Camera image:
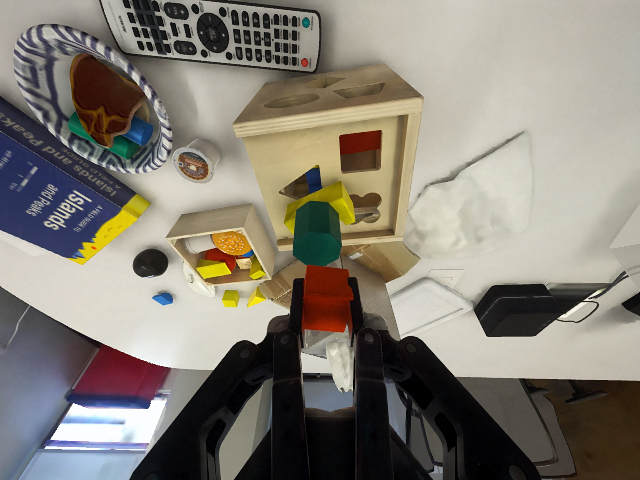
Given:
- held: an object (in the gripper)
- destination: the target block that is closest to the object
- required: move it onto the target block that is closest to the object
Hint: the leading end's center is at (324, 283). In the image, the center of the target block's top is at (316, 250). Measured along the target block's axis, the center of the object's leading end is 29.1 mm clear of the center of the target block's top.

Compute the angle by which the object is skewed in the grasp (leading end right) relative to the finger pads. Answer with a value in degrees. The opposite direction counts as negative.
0

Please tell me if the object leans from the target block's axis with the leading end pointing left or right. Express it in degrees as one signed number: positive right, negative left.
-1

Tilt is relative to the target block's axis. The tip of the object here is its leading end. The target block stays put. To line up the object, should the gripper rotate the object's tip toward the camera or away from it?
Rotate the tip 14° toward the camera.

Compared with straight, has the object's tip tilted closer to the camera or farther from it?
Farther from the camera.
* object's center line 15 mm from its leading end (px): (325, 298)
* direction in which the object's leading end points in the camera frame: [-0.01, -0.50, 0.86]
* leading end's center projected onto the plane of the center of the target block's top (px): (324, 253)
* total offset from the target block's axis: 6 mm
